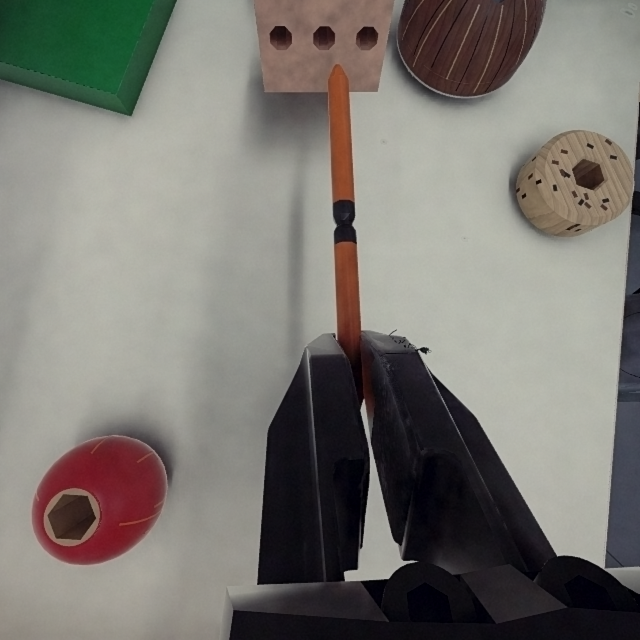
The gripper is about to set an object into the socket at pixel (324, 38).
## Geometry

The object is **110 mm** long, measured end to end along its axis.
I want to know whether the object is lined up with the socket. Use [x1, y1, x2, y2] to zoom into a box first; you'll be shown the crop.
[220, 0, 430, 210]
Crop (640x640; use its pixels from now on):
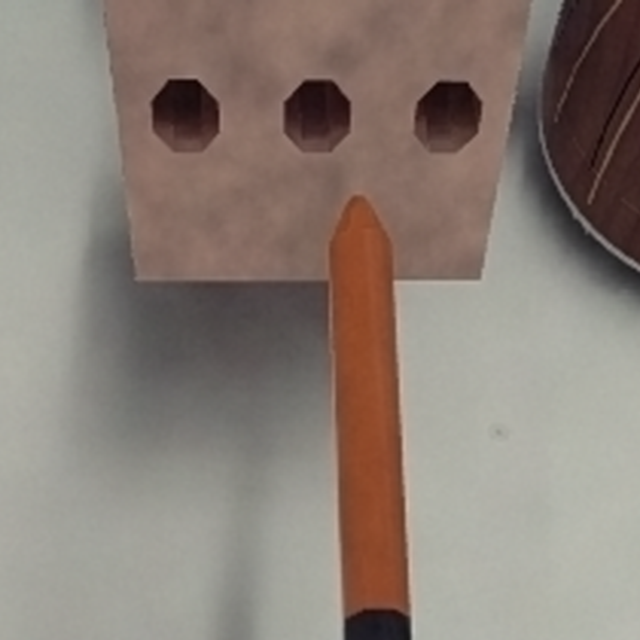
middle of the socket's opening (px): (317, 117)
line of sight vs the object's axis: 44°
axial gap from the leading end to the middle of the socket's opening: 23.9 mm
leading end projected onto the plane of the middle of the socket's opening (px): (345, 65)
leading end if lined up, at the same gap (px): (327, 256)

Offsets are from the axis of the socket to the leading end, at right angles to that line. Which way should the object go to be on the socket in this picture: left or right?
left

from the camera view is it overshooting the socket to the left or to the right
to the right

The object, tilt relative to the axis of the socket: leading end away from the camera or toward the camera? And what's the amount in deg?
toward, 10°

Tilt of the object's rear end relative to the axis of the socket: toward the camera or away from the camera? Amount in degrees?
away, 10°

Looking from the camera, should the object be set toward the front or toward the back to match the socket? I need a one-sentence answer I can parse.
It should be set toward the back.

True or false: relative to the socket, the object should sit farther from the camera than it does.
True

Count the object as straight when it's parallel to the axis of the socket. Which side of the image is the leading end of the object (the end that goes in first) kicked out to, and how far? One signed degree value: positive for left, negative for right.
-2°

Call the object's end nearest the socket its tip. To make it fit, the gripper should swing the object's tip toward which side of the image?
Left
